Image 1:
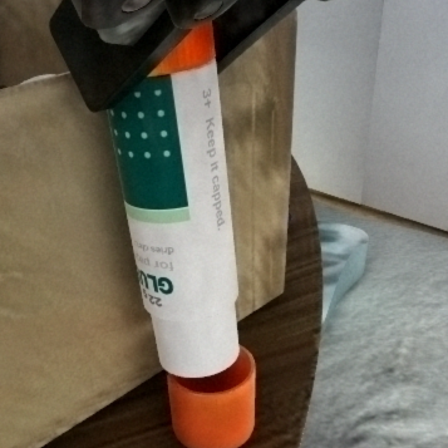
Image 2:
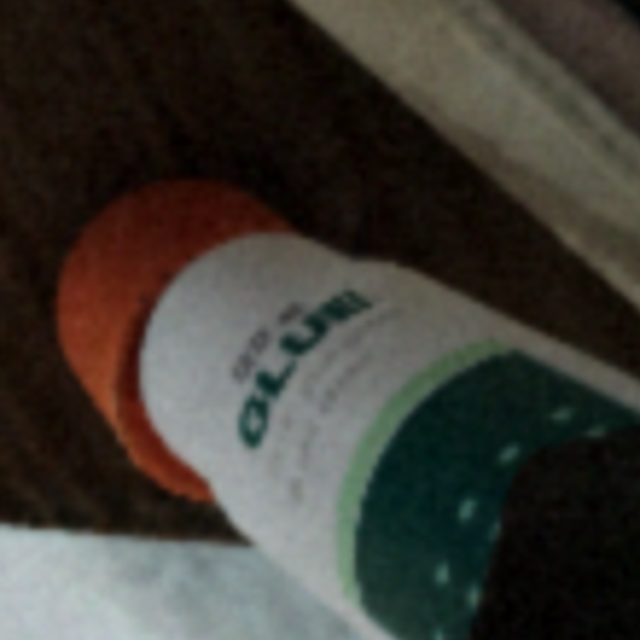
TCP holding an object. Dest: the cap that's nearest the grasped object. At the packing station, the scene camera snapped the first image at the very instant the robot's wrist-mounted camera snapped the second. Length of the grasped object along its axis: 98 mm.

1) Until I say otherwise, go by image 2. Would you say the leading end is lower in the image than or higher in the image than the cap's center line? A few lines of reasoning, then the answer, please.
Leading end at (261, 357), cap at (247, 373)
Gap along the axis ≈ 4.5 mm
Pushed straight in, it lands at (247, 341)
Its miss has a component of 31.3 px up in the image
Scale that way ≈ 9.94 px/mm
Offset = 31.3 / 9.94 = 3.1 mm
So: Higher
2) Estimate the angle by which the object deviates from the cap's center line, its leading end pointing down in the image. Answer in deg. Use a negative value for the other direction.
4
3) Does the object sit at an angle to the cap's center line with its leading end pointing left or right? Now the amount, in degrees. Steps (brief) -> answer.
Leading end at (261, 357)
30 mm back along its center line: (400, 447)
If it were straight, that would be at (374, 478)
The difference has a component of 28.0 px right
At about 11.79 px/mm, that's 28.0 / 11.79 = 2.4 mm
Its rear end leans asin(2.4 / 30) = 5° that way, so its leading end points left
So: 5 deg left
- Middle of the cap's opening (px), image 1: (210, 365)
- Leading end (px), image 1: (199, 353)
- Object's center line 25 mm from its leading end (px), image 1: (188, 277)
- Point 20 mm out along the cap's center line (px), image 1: (207, 310)
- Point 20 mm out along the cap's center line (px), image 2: (316, 449)
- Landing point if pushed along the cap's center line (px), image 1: (199, 365)
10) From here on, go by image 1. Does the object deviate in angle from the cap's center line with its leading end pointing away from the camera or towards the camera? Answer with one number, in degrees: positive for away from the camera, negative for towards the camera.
-5
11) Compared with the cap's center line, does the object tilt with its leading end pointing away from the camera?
No
